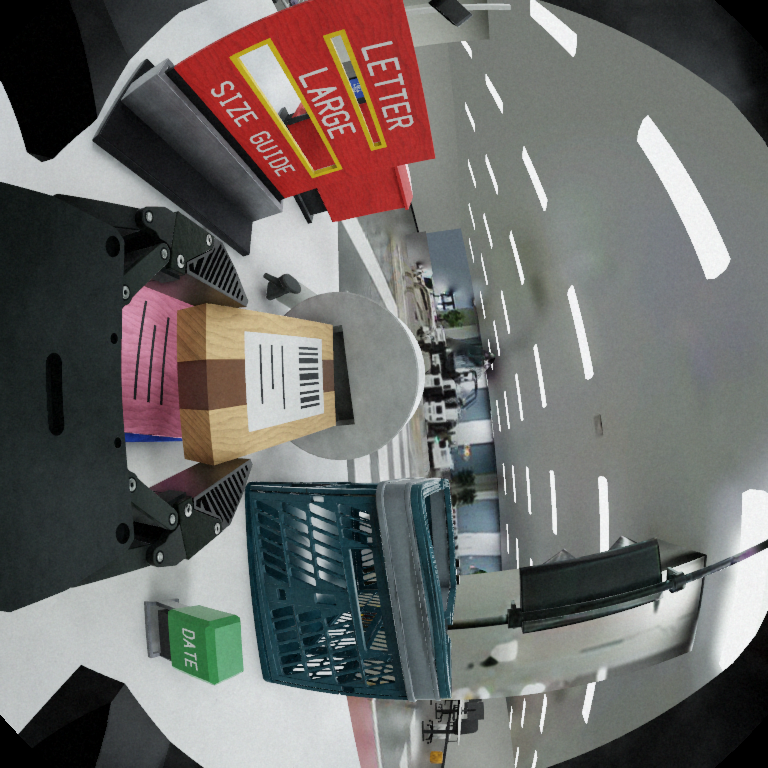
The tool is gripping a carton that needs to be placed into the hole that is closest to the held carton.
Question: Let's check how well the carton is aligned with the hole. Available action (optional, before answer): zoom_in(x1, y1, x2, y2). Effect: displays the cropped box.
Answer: zoom_in(120, 230, 390, 500)
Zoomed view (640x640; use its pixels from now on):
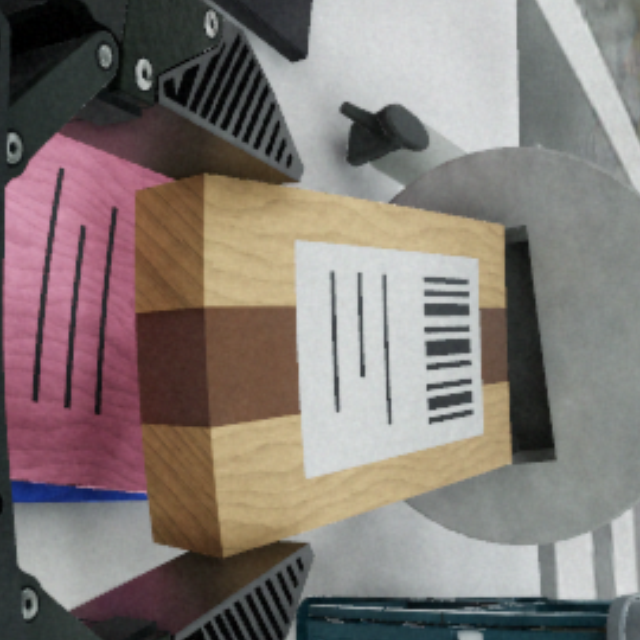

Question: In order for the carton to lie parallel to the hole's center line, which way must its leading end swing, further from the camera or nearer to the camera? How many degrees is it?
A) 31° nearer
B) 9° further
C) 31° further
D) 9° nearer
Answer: B

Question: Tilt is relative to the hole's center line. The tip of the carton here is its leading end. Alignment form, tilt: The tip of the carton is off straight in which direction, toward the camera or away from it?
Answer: The tip is off straight by 9° toward the camera.

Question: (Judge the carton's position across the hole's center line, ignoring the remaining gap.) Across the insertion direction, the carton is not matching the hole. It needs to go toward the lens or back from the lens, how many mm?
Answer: Toward the lens, 9.7 mm.

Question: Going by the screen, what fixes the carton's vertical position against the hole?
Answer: Bring it lower

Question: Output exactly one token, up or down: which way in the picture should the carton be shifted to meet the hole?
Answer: down

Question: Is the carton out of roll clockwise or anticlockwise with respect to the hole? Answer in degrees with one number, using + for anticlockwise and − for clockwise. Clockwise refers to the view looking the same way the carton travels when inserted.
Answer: -6

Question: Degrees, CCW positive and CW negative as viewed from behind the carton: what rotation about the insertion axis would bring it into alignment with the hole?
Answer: 6°
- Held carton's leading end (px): (474, 345)
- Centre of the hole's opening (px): (504, 347)
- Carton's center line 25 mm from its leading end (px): (435, 348)
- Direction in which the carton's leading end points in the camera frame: [0.36, -0.06, 0.93]
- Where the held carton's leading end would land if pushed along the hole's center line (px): (479, 344)
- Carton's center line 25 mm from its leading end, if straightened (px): (445, 347)
